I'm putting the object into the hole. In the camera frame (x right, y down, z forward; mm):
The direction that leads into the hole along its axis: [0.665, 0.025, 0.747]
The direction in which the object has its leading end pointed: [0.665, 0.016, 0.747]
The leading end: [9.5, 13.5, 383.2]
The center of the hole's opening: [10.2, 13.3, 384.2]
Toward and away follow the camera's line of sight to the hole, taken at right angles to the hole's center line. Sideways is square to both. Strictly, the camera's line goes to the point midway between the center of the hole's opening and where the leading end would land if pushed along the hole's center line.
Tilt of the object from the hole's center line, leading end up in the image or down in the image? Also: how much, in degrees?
up, 1 deg
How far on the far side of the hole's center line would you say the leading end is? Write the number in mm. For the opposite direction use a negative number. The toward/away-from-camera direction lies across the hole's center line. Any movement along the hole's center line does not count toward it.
-0.1
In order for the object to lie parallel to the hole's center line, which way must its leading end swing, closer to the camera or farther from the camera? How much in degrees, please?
0 deg
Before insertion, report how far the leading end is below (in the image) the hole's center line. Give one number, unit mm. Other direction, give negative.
0.2
